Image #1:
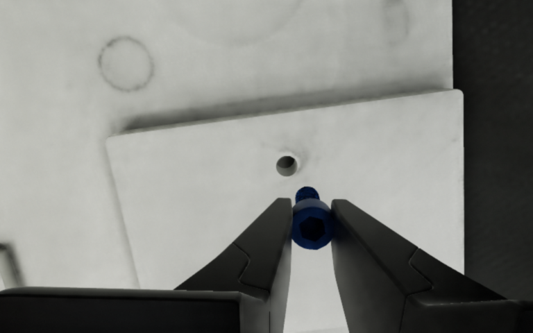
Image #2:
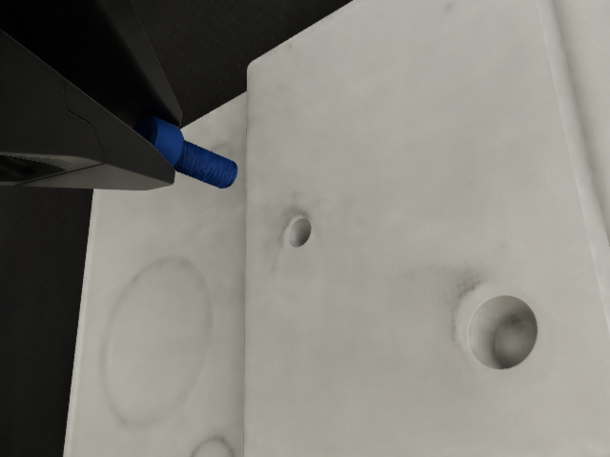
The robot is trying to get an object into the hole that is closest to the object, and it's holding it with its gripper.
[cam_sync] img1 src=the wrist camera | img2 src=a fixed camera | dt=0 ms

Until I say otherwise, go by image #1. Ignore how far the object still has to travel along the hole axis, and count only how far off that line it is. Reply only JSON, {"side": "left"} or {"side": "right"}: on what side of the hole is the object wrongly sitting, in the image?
{"side": "right"}

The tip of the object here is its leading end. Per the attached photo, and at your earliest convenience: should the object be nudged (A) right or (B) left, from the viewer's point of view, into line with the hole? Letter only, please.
B

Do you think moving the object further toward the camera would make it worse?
No

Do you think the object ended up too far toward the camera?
No

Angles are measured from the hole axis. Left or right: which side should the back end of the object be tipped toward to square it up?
Right
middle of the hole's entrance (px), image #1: [286, 166]
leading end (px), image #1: [307, 197]
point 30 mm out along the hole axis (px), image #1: [292, 187]
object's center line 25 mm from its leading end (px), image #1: [311, 224]
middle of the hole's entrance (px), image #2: [299, 232]
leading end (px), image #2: [227, 175]
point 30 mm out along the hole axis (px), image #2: [226, 197]
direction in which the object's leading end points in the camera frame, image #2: [0.66, 0.26, 0.70]
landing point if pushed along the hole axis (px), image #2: [307, 215]
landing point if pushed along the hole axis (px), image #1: [298, 172]
